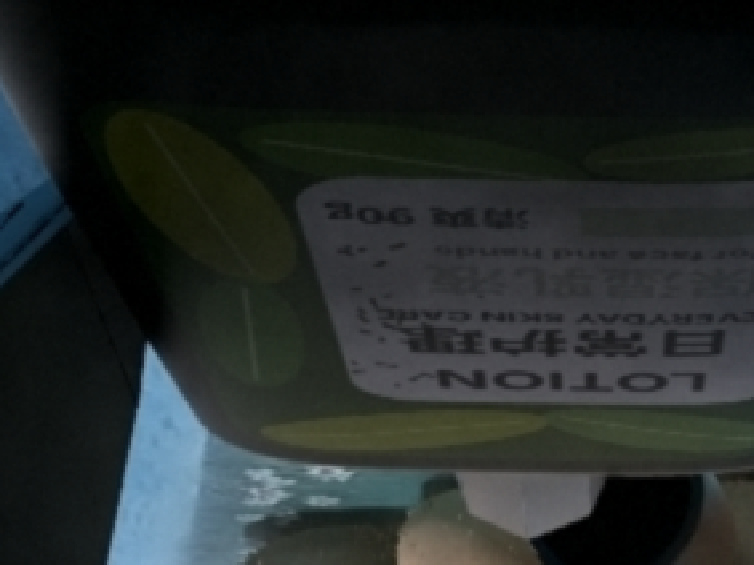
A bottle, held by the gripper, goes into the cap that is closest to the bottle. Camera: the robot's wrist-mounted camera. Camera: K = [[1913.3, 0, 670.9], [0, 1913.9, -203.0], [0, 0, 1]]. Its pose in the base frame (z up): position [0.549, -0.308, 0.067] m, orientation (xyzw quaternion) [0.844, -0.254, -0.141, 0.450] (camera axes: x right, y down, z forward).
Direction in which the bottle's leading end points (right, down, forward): [-0.03, 0.58, 0.81]
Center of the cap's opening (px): (611, 491)
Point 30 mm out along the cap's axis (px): (550, 414)
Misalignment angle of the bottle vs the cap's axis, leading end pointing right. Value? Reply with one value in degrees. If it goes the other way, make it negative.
-12
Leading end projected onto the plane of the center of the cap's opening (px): (589, 518)
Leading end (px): (532, 452)
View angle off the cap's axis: 18°
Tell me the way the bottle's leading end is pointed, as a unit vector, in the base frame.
[-0.58, -0.81, 0.03]
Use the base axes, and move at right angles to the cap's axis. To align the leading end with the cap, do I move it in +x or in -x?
+x
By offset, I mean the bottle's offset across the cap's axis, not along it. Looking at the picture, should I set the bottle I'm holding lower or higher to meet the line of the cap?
higher
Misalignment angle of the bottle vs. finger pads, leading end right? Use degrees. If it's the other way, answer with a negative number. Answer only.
0
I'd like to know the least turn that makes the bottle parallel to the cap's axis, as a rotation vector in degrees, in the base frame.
[2, -1, 12]
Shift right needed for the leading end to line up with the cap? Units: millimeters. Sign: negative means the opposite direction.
2.4
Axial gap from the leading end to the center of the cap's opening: 27.3 mm
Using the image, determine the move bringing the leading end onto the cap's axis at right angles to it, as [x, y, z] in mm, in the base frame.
[2.1, -0.9, -2.8]
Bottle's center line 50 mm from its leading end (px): (514, 259)
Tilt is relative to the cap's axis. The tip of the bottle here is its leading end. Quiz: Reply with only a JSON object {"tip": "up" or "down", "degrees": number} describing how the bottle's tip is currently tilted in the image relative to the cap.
{"tip": "down", "degrees": 2}
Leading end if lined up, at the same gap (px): (556, 422)
